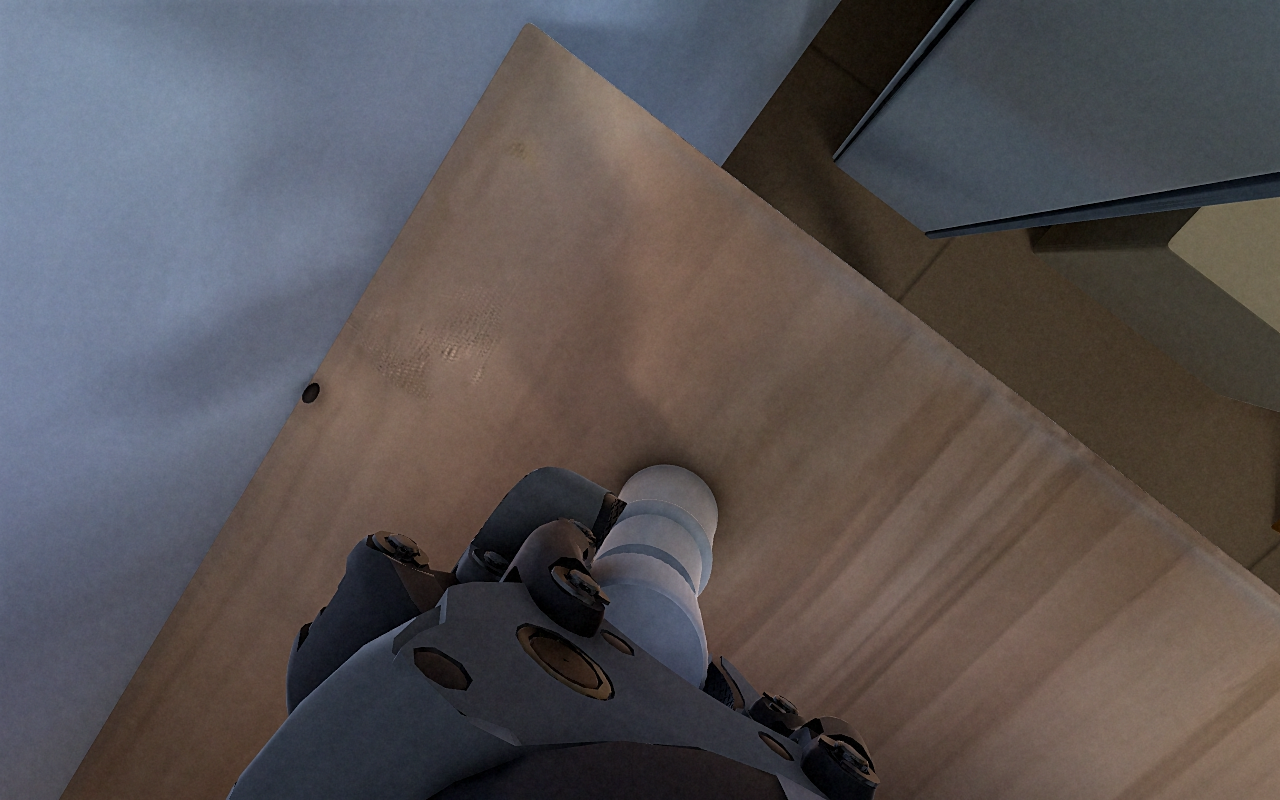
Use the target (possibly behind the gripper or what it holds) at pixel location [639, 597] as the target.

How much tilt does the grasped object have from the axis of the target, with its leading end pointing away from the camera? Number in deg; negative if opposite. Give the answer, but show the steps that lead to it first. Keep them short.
If it were straight, the grasped object would be seen about 31° from end-on
It's seen about 19° from end-on
Its back end leans 31 - 19 = 12° toward the camera, so its leading end points away from the camera
Answer: +12

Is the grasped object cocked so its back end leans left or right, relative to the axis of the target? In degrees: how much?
Right, 4°

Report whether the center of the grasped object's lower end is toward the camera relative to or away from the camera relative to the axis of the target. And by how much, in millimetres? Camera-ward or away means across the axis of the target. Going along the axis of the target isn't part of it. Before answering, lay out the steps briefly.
Leading end at (629, 624), target at (639, 597)
Gap along the axis ≈ 18.5 mm
Pushed straight on, it lands at (640, 590)
Its miss has a component of 7.2 px toward the camera
Scale that way ≈ 3.25 px/mm
Offset = 7.2 / 3.25 = 2.2 mm
Answer: Toward, 2.2 mm
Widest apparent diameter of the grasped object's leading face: 145 px
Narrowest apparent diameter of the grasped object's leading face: 143 px
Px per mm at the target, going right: 3.6
